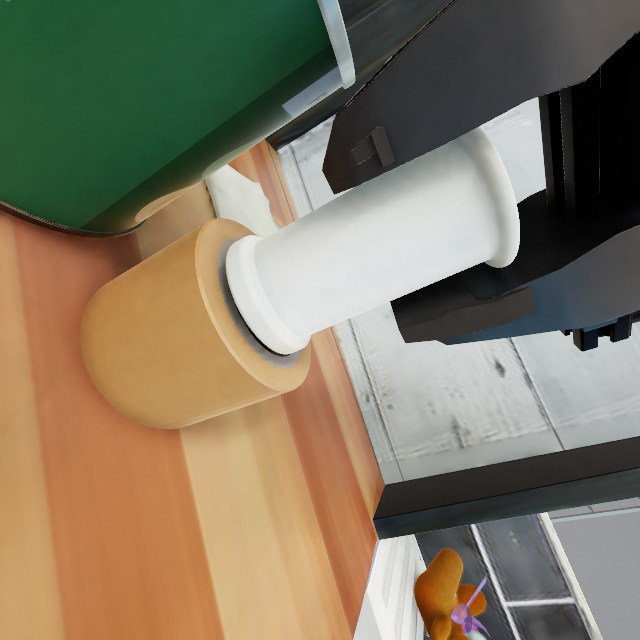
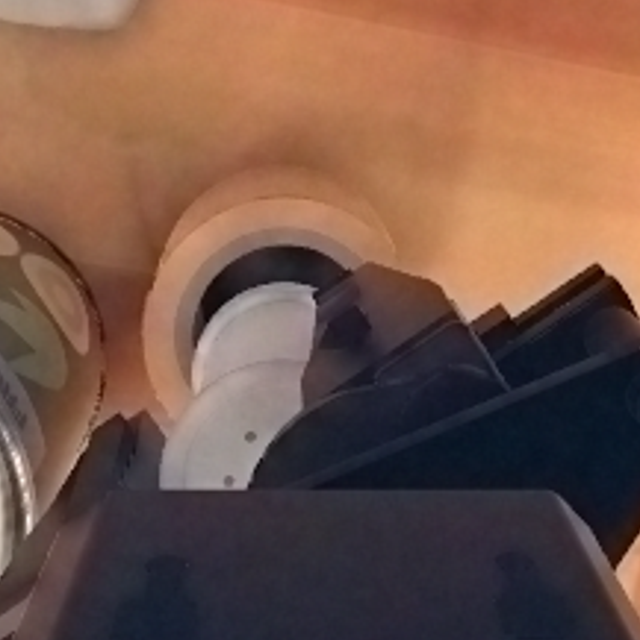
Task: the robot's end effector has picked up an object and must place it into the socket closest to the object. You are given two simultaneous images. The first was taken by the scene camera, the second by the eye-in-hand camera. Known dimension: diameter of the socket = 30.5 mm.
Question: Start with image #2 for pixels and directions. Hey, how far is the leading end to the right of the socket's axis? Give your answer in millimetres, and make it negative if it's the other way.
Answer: -0.4

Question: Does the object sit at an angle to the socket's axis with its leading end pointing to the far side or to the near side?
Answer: far side

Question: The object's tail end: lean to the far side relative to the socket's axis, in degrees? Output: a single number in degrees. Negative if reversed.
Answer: -1.9

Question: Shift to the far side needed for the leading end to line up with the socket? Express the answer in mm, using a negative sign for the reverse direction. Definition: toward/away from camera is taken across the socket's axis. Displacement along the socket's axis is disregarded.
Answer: -5.5

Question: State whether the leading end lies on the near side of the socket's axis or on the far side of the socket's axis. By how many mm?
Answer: far side, 5.5 mm
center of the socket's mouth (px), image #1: x=267, y=302
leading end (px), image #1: x=265, y=299
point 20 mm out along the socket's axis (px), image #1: x=334, y=271
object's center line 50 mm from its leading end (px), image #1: x=473, y=197
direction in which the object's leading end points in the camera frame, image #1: [-0.88, 0.38, 0.28]
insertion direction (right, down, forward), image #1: [-0.88, 0.36, 0.31]
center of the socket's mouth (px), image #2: x=282, y=330
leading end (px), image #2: x=281, y=366
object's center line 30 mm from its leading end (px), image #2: x=279, y=423
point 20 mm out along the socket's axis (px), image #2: x=283, y=366
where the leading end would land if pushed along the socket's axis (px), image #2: x=281, y=361
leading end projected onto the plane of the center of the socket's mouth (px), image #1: x=257, y=302

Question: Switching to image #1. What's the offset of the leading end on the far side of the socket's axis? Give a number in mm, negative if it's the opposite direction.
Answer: -5.4

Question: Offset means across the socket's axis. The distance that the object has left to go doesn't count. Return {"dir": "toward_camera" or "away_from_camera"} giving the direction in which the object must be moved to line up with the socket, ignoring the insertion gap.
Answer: {"dir": "away_from_camera"}
